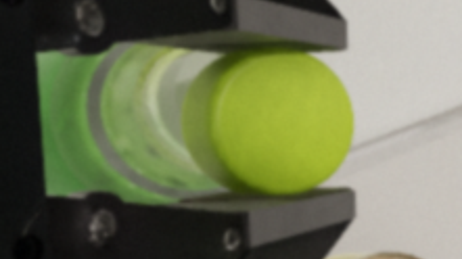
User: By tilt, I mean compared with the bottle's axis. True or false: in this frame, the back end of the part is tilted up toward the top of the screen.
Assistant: False
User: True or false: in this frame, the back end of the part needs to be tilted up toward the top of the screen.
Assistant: True
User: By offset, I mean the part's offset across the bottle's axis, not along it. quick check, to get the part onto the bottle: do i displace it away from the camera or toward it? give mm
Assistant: away from the camera, 3.6 mm
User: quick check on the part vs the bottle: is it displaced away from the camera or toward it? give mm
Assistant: toward the camera, 3.6 mm
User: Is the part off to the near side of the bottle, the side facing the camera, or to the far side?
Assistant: near
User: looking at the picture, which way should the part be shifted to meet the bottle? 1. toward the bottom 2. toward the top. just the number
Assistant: 2
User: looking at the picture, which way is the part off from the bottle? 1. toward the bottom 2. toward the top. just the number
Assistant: 1
